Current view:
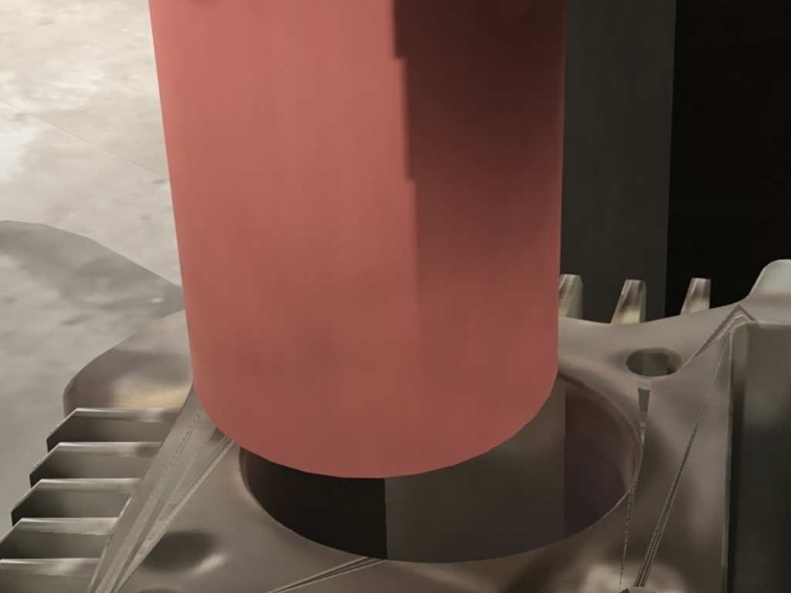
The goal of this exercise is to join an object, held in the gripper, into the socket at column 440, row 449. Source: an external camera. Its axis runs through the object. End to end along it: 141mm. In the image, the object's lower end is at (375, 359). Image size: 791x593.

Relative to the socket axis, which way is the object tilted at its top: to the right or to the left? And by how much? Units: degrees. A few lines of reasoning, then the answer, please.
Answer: Leading end at (375, 359)
30 mm back along its center line: (365, 158)
If it were straight, that would be at (367, 141)
The difference has a component of 1.7 px to the left
At about 8.39 px/mm, that's 1.7 / 8.39 = 0.2 mm
Its top leans asin(0.2 / 30) = 0° that way
Final answer: 0°

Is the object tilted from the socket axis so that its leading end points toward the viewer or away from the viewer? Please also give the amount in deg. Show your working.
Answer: Leading end at (375, 359)
30 mm back along its center line: (365, 158)
If it were straight, that would be at (367, 141)
The difference has a component of 14.6 px toward the viewer
At about 3.39 px/mm, that's 14.6 / 3.39 = 4.3 mm
Its top leans asin(4.3 / 30) = 8° that way, so its leading end points away from the viewer
Final answer: 8° away

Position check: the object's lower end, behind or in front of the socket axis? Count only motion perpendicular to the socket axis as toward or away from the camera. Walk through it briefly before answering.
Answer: Leading end at (375, 359), socket at (440, 449)
Gap along the axis ≈ 4.5 mm
Pushed straight in, it lands at (376, 390)
Its miss has a component of 60.4 px away from the viewer
Scale that way ≈ 4.08 px/mm
Offset = 60.4 / 4.08 = 14.8 mm
Final answer: behind

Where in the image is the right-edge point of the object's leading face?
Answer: (557, 353)

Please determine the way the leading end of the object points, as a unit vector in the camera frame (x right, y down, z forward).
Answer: [0.02, 0.79, 0.61]
